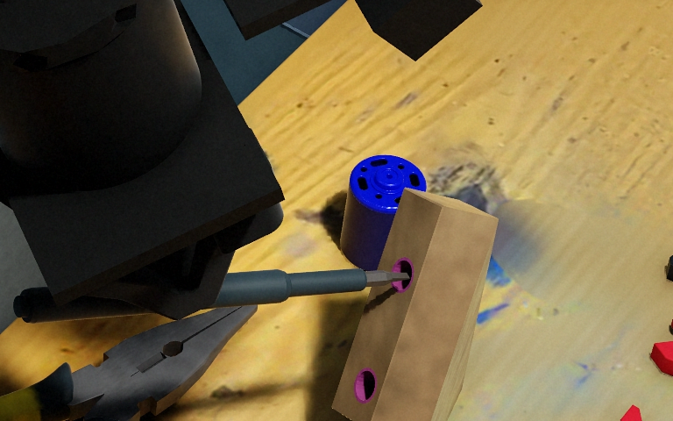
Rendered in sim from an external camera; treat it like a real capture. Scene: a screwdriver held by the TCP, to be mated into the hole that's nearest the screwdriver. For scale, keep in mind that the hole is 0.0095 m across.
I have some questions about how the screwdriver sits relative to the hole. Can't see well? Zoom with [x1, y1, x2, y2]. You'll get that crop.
[320, 200, 460, 340]
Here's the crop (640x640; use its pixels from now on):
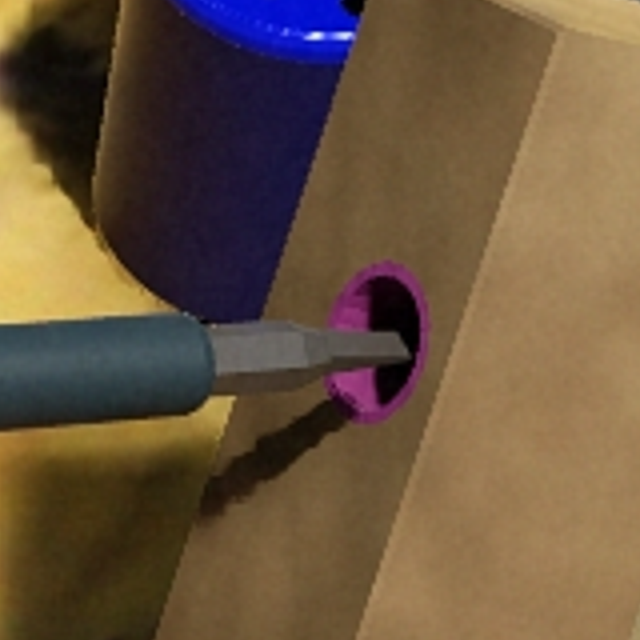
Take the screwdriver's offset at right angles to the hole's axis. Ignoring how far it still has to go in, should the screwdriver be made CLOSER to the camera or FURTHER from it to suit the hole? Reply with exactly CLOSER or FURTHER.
FURTHER
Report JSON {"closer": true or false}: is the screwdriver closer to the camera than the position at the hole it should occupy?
{"closer": true}
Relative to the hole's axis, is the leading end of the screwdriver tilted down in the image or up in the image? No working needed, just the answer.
up
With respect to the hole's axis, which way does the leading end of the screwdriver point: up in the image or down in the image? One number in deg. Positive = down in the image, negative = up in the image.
-13.6
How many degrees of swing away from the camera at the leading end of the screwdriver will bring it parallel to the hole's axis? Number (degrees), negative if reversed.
+4.2
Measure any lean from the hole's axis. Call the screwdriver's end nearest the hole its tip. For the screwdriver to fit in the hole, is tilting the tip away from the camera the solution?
Yes
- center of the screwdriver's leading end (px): (403, 346)
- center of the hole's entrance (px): (375, 343)
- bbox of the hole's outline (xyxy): [330, 275, 420, 411]
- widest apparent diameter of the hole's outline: 138 px
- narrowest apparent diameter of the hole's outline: 87 px
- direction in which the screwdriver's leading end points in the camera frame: [0.84, -0.05, 0.54]
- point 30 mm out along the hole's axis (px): (39, 272)
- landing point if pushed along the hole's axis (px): (426, 351)
